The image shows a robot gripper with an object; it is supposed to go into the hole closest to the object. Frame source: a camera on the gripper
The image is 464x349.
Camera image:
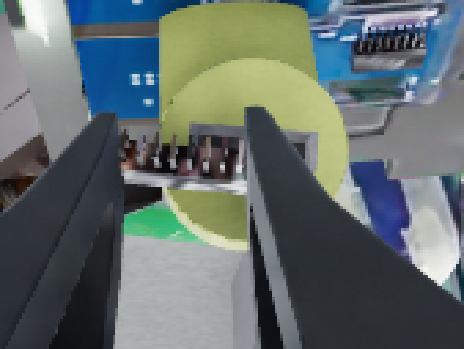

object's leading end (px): [185, 174]
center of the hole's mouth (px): [253, 147]
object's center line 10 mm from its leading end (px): [182, 157]
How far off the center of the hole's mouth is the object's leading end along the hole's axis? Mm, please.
Can't tell exactly from nearly end-on: roughly 17 to 34 mm. A look from the side would settle it.
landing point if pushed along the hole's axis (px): [186, 197]
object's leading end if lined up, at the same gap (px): [264, 115]
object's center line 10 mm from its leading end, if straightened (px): [184, 164]
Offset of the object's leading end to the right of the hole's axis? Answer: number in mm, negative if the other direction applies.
-14
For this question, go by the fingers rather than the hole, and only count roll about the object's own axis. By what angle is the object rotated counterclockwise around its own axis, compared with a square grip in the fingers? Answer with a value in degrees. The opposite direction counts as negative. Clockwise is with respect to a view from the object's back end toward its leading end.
-7
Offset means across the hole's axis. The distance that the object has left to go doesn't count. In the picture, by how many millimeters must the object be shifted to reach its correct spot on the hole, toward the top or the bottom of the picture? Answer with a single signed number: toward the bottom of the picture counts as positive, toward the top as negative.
-10 mm
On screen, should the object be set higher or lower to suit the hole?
higher
